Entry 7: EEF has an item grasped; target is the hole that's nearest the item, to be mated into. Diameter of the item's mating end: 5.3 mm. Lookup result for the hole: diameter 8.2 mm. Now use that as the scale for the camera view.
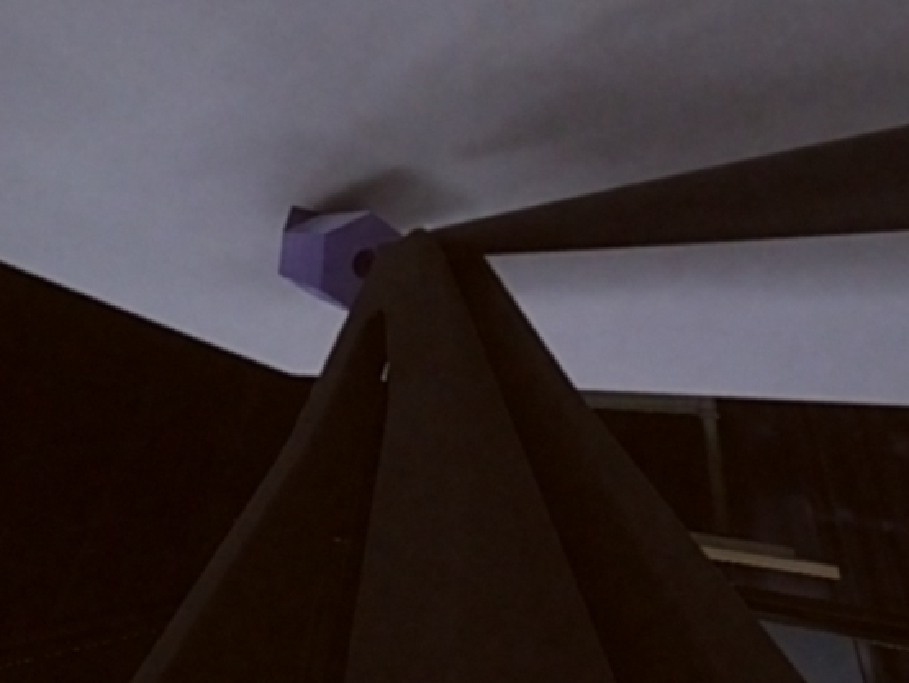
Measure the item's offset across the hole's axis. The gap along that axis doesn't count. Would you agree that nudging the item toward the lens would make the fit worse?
Yes
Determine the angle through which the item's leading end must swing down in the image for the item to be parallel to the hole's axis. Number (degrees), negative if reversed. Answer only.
-6
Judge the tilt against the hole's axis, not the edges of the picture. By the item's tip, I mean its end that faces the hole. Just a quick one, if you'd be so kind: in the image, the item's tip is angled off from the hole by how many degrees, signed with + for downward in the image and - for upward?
+6°
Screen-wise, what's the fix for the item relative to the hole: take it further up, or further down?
Take it further down on the screen.
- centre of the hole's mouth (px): (367, 264)
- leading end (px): (381, 250)
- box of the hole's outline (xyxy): [352, 247, 383, 280]
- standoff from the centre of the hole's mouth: 16.9 mm
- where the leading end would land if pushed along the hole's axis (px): (354, 247)
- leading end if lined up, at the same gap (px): (396, 269)
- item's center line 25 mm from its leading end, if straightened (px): (438, 256)
